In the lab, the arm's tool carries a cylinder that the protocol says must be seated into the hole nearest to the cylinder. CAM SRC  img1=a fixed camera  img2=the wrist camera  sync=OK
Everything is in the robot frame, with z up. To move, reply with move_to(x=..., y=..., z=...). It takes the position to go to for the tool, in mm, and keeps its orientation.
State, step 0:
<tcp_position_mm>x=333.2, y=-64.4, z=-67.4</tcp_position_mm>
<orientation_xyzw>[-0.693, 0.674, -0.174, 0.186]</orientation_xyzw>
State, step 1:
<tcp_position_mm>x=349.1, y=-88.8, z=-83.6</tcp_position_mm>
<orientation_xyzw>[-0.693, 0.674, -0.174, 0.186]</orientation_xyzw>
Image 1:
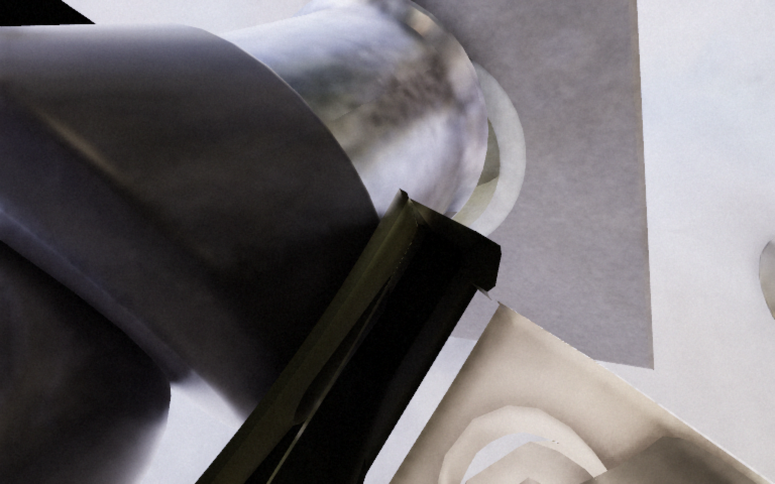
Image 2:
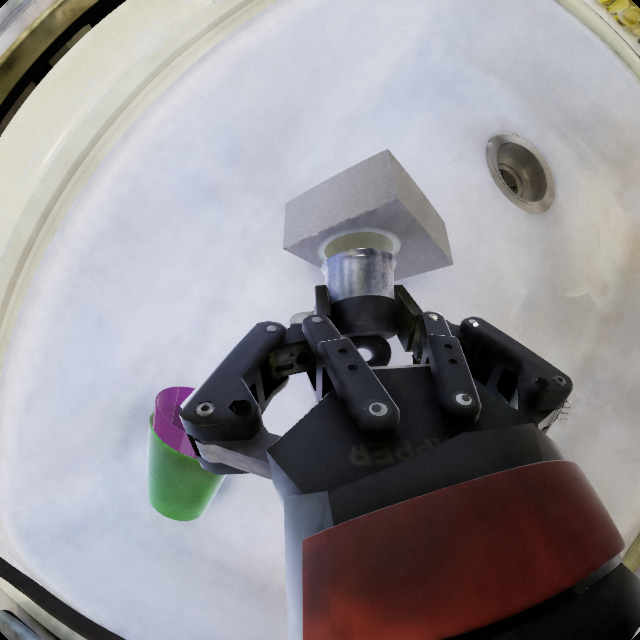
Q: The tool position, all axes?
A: x=349.1, y=-88.8, z=-83.6
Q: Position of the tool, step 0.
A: x=333.2, y=-64.4, z=-67.4
